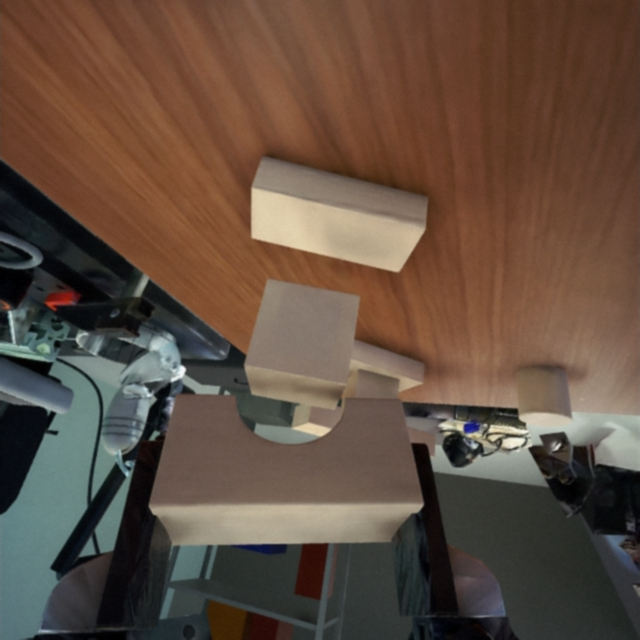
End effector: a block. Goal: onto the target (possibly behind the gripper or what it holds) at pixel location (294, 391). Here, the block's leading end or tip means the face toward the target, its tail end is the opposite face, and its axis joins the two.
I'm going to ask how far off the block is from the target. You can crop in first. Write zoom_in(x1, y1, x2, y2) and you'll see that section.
zoom_in(110, 260, 470, 620)
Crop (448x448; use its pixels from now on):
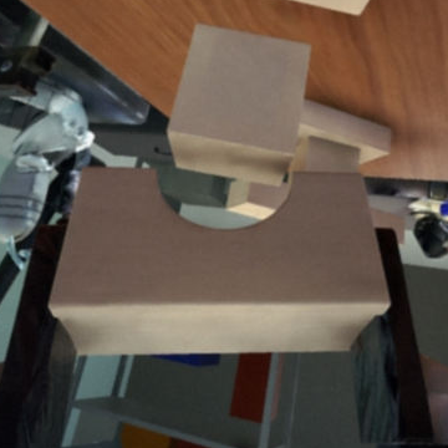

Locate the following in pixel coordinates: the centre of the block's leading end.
[223, 202]

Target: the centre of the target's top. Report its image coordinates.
[228, 163]

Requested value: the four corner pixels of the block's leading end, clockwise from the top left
[81, 164], [363, 171], [335, 232], [99, 229]

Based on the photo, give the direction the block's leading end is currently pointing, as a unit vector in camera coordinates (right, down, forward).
[-0.04, -0.72, 0.69]

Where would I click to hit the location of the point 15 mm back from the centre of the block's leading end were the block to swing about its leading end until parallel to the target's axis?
[209, 268]

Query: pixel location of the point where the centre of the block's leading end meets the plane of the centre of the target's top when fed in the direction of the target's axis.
[231, 163]

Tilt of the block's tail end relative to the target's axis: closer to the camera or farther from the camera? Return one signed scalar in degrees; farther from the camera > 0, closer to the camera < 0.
-18

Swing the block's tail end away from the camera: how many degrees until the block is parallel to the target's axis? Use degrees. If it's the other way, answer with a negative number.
18

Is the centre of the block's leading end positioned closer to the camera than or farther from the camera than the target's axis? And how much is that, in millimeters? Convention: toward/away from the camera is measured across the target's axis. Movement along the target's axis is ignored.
0 mm

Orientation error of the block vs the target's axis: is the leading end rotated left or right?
left
